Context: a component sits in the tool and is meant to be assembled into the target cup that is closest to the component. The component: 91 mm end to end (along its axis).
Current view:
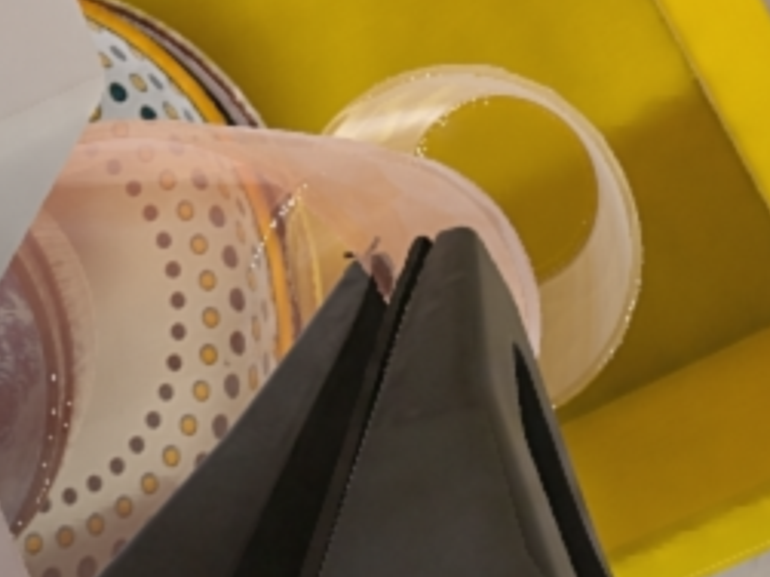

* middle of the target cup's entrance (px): (458, 246)
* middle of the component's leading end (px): (389, 309)
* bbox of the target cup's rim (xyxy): [294, 74, 631, 423]
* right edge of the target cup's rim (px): (632, 252)
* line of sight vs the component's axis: 24°
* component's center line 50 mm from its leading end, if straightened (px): (315, 394)
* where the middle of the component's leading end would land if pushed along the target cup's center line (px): (427, 266)
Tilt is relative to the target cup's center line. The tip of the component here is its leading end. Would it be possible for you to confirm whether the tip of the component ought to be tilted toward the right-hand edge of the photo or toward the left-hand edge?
It ought to be tilted toward the left-hand edge.
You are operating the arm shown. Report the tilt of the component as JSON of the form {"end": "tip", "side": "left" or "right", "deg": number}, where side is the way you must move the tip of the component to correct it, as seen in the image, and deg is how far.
{"end": "tip", "side": "left", "deg": 7}
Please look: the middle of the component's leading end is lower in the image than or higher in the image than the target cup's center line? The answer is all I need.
lower
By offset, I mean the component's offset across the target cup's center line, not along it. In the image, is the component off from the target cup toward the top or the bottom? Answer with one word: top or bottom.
bottom
